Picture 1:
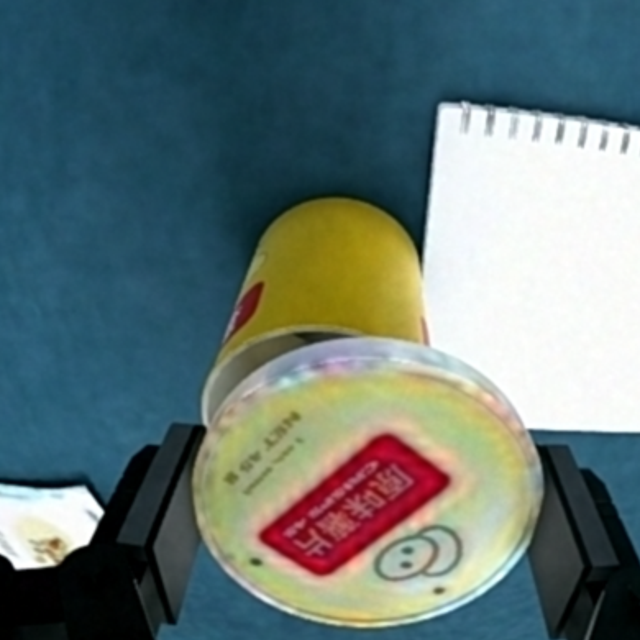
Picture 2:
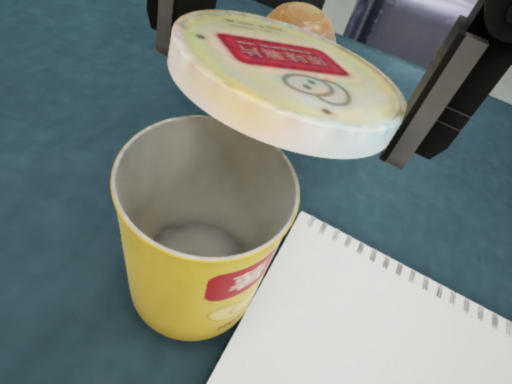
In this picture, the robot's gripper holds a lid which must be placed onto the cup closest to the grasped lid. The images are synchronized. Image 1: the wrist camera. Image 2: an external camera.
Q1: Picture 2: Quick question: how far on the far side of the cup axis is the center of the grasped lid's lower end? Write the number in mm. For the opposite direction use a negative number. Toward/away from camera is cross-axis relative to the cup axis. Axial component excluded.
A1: 11.9

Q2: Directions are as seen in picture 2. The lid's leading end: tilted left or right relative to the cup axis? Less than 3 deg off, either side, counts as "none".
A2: left

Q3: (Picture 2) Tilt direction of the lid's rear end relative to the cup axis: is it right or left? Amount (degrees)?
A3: right, 3.9 deg

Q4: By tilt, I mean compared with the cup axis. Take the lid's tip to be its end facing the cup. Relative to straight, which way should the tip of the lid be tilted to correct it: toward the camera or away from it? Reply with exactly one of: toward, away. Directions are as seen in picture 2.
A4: away

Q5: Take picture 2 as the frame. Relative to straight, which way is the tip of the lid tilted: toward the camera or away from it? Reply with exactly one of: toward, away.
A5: toward
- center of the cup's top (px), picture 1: [321, 427]
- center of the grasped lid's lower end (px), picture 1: [367, 491]
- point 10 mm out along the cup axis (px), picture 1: [319, 454]
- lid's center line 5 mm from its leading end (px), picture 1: [368, 506]
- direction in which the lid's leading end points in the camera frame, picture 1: [-0.06, -0.40, 0.92]
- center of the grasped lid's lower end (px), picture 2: [284, 86]
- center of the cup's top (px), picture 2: [210, 177]
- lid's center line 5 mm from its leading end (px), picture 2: [290, 71]
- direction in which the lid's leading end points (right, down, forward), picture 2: [-0.29, 0.72, 0.63]
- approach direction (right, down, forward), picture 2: [-0.20, 0.61, 0.77]
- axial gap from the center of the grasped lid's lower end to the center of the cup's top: 35.8 mm
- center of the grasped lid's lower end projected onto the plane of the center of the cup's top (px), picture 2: [260, 164]
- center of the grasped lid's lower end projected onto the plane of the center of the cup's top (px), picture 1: [367, 382]

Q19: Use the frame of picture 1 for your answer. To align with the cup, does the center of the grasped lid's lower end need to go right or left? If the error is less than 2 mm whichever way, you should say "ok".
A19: left
